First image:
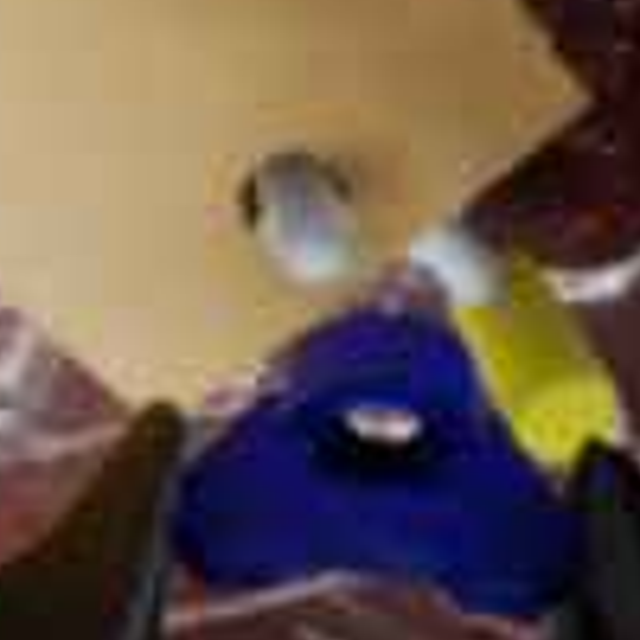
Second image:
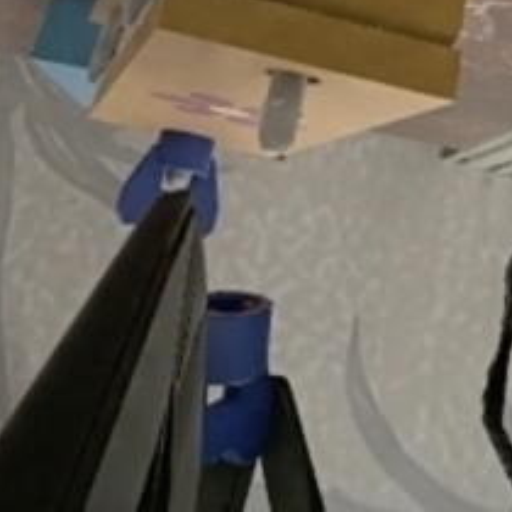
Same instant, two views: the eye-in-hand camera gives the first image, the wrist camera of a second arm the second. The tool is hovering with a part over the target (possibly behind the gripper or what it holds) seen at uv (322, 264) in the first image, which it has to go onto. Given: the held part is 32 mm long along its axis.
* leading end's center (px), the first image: (379, 387)
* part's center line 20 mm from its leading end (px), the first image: (375, 509)
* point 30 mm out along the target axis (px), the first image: (383, 417)
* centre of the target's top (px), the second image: (272, 153)
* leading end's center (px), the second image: (225, 301)
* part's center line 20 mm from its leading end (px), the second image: (214, 413)
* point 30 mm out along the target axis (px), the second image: (238, 305)
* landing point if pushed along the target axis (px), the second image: (260, 152)
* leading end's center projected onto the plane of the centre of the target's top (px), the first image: (319, 236)
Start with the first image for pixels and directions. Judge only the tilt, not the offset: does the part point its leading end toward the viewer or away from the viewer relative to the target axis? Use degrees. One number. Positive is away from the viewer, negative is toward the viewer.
6.4
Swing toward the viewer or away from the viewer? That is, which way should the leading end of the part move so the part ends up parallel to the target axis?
toward
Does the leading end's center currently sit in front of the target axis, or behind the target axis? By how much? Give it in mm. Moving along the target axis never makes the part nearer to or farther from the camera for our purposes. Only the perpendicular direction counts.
4 mm in front
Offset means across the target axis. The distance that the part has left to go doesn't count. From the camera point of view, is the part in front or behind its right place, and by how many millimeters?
In front, 4 mm
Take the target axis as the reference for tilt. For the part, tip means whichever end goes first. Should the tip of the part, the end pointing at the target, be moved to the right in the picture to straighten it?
No
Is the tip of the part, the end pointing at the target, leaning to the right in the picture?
Yes
